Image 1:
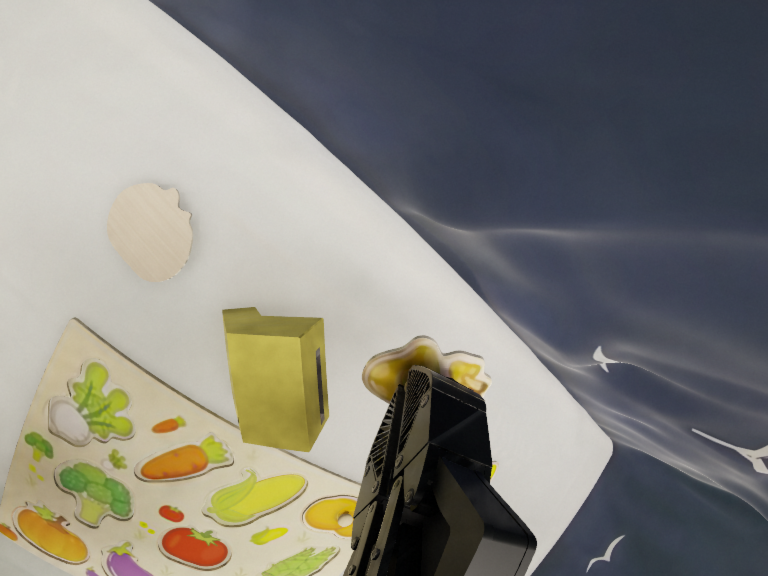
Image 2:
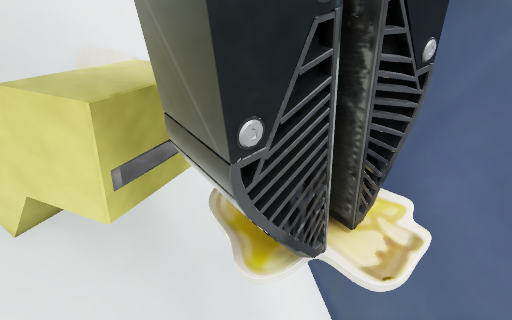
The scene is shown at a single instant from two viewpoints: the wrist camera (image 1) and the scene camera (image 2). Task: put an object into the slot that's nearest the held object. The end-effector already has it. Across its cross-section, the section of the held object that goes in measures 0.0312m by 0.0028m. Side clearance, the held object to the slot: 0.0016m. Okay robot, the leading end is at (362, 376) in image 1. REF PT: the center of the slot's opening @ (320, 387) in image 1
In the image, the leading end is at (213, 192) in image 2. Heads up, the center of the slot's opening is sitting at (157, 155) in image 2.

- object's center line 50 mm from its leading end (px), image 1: (457, 379)
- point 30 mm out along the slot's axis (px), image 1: (378, 390)
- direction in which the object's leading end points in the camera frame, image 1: [-0.99, 0.00, 0.16]
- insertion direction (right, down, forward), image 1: [-0.99, -0.01, 0.12]
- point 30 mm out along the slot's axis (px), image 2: (235, 174)
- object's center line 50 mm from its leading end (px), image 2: (363, 225)
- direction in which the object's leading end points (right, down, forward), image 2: [-0.92, -0.16, 0.35]
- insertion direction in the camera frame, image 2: [-0.92, -0.20, 0.34]
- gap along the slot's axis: 20.1 mm
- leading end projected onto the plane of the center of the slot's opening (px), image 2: (165, 179)
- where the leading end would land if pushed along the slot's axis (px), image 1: (325, 374)
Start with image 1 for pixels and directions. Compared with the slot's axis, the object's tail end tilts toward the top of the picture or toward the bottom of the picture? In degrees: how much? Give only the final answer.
0°
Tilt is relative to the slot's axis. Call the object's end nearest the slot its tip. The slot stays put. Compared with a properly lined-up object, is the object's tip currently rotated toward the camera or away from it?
The tip is rotated 2° away from the camera.
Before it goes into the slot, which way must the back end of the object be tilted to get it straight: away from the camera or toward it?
The back end must be tilted 2° away from the camera.
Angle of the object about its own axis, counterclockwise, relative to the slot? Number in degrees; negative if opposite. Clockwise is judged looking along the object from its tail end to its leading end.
12
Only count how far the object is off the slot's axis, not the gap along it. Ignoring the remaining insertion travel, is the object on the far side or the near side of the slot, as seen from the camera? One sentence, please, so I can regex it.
It is on the far side.
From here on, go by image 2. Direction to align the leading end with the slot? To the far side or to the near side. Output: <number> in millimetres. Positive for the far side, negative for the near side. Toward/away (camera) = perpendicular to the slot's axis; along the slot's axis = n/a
-8.1
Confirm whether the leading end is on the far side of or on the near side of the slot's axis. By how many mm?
far side, 8.1 mm
